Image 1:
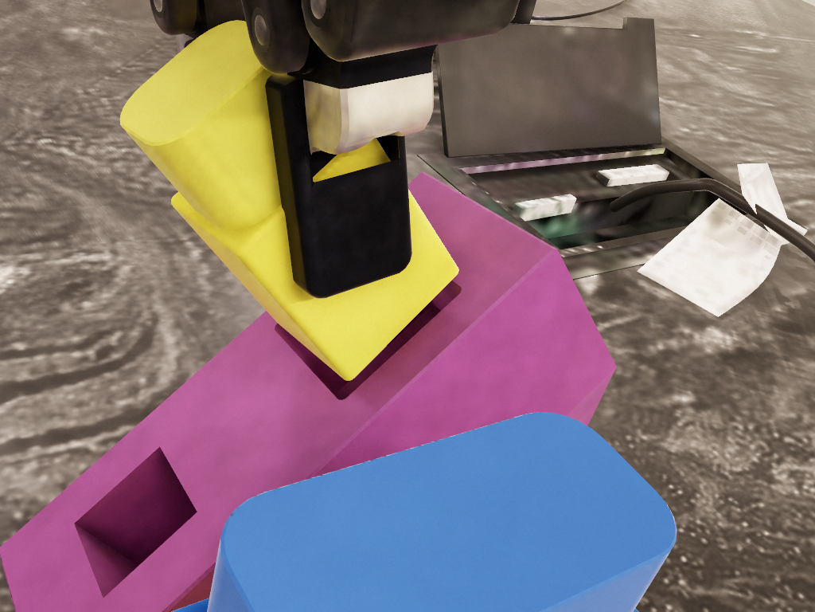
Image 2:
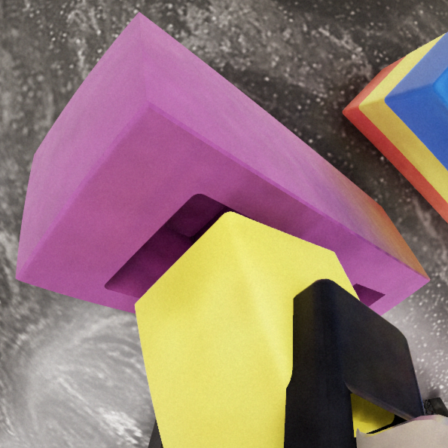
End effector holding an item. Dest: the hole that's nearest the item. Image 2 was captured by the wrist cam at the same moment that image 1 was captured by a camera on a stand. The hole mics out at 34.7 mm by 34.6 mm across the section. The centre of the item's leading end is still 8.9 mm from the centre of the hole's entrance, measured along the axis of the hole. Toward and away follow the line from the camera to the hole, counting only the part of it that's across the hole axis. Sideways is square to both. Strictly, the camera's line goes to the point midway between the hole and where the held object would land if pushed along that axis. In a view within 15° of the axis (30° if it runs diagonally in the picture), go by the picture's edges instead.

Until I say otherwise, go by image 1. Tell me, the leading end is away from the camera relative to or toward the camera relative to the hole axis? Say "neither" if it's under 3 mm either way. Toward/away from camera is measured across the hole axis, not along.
toward

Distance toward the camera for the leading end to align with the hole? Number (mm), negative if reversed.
-8

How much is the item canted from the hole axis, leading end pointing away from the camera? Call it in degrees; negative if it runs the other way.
0

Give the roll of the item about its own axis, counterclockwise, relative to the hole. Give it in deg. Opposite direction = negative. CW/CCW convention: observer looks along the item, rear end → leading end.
4
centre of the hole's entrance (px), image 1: (363, 309)
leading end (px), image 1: (364, 296)
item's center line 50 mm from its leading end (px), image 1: (224, 114)
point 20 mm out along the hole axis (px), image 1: (317, 250)
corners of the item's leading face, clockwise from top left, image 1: (274, 320), (376, 222), (462, 270), (349, 384)
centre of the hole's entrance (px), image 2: (205, 267)
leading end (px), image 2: (236, 280)
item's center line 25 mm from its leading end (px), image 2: (277, 394)
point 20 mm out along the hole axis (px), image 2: (229, 346)
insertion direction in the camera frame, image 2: [-0.35, -0.66, 0.66]
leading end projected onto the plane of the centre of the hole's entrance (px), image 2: (225, 246)
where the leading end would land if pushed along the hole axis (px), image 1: (383, 322)
